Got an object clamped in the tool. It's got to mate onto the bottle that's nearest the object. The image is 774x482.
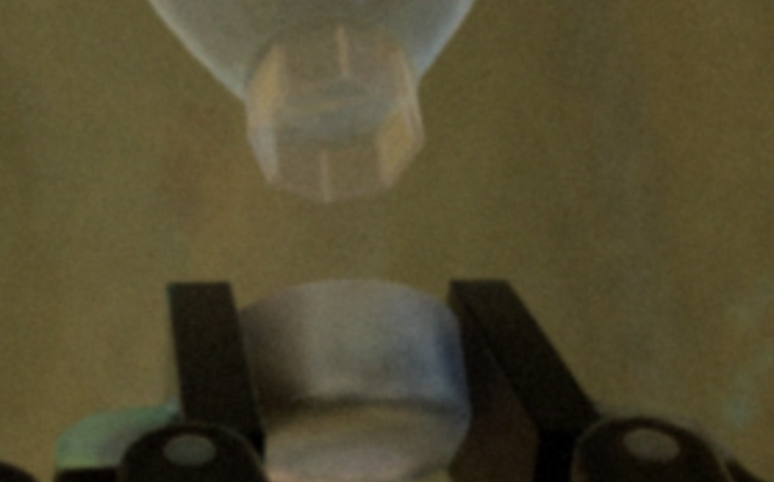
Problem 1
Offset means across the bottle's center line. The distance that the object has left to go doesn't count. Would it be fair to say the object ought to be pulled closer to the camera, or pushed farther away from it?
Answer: pushed
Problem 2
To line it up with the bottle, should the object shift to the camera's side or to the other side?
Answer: the other side
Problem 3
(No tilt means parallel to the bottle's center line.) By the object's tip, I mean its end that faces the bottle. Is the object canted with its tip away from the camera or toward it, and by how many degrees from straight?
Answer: Tip toward the camera, 13°
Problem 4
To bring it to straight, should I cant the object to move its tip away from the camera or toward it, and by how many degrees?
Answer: Tip away from the camera, 13°
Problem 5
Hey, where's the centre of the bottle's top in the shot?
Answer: (335, 141)
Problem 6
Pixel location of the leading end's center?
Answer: (336, 336)
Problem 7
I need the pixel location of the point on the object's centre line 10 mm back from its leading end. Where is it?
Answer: (344, 415)
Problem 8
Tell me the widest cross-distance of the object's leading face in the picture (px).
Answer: 247 px
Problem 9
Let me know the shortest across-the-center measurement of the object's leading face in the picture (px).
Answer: 114 px
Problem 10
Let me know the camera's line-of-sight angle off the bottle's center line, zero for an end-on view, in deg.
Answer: 42 degrees
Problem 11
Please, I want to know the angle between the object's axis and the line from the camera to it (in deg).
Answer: 62 degrees
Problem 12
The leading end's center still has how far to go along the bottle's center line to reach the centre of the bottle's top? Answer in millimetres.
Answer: 35.3 mm
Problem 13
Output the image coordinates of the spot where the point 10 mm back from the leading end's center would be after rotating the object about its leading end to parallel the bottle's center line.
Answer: (342, 405)
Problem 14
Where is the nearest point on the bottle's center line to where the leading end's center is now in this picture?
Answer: (357, 347)
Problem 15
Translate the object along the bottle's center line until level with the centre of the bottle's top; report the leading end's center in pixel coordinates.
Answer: (317, 130)
